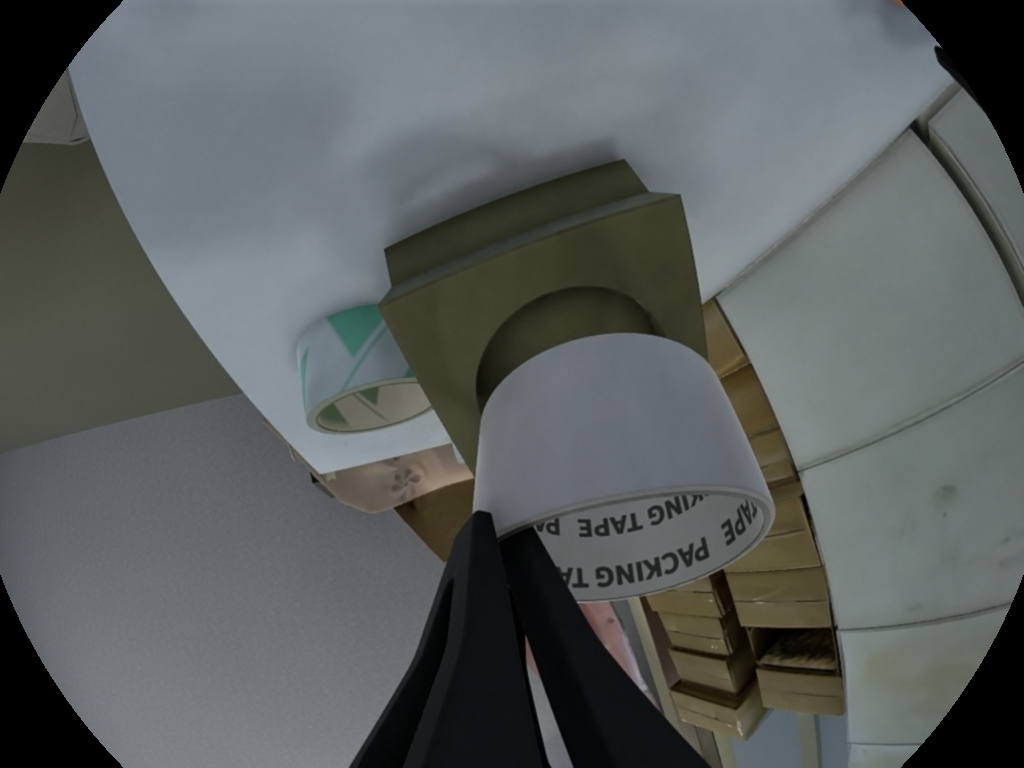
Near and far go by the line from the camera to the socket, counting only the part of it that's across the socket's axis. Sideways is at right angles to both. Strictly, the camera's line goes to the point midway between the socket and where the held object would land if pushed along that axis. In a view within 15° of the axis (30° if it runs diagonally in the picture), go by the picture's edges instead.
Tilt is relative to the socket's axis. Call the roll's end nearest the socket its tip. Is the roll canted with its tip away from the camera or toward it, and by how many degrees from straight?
Tip toward the camera, 10°

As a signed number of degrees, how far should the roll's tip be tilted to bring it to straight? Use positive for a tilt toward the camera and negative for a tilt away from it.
-10°

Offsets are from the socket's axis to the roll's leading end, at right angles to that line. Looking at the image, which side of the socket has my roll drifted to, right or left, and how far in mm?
Right, 0.7 mm

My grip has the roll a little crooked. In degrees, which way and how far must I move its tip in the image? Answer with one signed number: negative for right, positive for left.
13°
